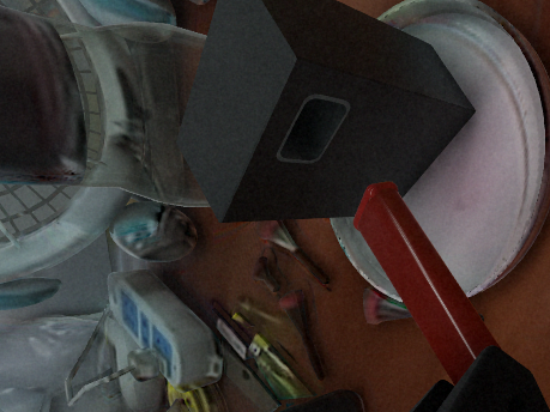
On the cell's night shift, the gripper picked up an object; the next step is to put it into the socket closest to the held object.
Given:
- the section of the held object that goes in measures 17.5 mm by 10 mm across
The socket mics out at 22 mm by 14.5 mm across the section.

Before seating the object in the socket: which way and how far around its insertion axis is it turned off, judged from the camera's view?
counterclockwise 14°

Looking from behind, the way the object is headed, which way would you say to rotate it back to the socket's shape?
Clockwise.

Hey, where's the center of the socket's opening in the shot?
(313, 132)

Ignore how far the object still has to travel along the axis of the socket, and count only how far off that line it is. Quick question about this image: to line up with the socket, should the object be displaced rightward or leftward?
It should be displaced leftward.

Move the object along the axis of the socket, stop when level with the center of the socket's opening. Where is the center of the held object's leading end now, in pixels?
(329, 132)

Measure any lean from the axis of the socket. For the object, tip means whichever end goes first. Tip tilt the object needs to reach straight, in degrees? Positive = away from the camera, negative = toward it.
-3°

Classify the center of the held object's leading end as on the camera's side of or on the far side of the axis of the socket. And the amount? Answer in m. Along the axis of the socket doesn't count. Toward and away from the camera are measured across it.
far side, 0.0041 m

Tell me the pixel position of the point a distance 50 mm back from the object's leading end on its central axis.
(461, 343)

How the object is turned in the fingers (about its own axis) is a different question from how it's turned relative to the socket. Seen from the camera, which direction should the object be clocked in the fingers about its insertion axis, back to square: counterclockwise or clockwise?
clockwise

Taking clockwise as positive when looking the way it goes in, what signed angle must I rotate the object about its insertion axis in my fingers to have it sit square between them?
16°

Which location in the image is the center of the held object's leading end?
(370, 200)
